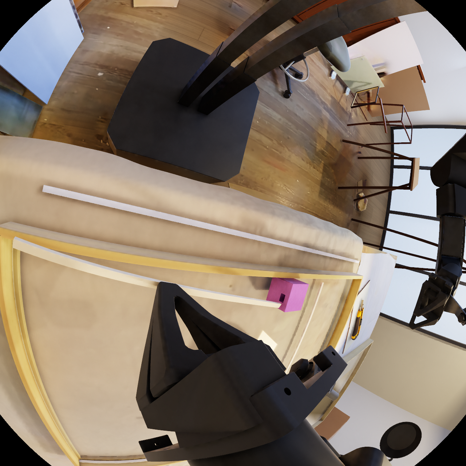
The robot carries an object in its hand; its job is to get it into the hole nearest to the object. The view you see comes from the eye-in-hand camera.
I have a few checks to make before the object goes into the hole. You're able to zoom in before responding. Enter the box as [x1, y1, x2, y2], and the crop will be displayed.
[230, 260, 330, 360]
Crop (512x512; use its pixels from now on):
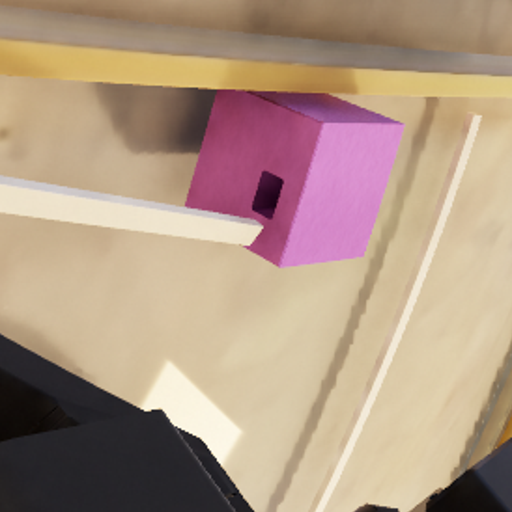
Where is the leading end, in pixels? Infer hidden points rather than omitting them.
(252, 232)
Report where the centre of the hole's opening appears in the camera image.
(267, 194)
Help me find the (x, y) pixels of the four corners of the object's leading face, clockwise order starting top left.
(254, 218), (263, 226), (249, 246), (240, 238)
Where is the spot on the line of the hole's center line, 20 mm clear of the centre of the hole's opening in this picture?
(209, 197)
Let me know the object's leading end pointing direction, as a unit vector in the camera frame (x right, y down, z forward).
[0.68, 0.32, 0.66]
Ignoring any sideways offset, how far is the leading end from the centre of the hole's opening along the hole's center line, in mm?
7 mm
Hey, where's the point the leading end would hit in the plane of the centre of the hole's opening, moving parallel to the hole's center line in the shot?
(272, 231)
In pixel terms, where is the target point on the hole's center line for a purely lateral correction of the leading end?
(247, 195)
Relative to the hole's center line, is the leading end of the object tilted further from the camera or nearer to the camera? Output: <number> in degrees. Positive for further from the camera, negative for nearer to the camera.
+12
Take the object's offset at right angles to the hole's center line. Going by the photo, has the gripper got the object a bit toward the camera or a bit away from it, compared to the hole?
A bit toward the camera, 1 mm.
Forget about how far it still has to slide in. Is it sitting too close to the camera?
Yes
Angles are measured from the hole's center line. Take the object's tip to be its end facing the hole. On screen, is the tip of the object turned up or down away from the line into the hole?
down
